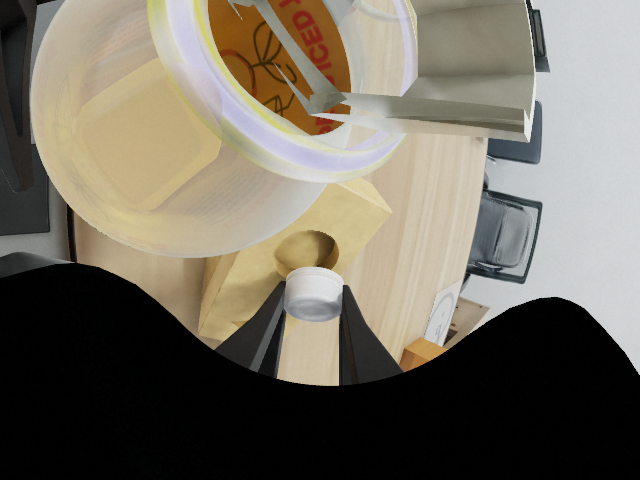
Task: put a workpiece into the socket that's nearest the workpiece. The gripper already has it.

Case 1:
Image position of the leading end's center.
(314,283)
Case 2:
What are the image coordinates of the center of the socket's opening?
(306,257)
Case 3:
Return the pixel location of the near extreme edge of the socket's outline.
(300,231)
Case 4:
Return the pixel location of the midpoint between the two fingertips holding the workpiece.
(314,290)
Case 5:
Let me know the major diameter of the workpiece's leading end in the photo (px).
58 px
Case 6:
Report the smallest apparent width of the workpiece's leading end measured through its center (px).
31 px
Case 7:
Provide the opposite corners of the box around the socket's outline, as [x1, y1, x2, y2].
[272, 230, 339, 281]
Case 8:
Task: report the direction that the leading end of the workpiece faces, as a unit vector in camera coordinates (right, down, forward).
[0.06, -0.75, 0.66]
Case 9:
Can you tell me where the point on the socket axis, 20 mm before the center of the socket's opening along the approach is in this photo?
(312,286)
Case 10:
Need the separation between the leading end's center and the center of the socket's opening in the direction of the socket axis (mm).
7 mm
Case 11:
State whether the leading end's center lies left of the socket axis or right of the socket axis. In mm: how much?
Right, 1 mm
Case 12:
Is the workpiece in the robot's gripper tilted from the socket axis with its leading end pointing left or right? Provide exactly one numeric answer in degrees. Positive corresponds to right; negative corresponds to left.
15
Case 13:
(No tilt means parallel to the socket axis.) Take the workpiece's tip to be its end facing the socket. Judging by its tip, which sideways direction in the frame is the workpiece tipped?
Right
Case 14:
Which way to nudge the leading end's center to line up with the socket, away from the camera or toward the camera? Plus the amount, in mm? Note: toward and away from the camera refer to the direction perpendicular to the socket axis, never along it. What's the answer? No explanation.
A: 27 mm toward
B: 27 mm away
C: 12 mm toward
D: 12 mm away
C
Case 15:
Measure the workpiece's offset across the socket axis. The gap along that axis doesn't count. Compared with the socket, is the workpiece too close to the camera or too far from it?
Too far
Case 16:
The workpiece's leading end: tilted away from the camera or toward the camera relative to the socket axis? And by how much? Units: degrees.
Toward, 8 degrees
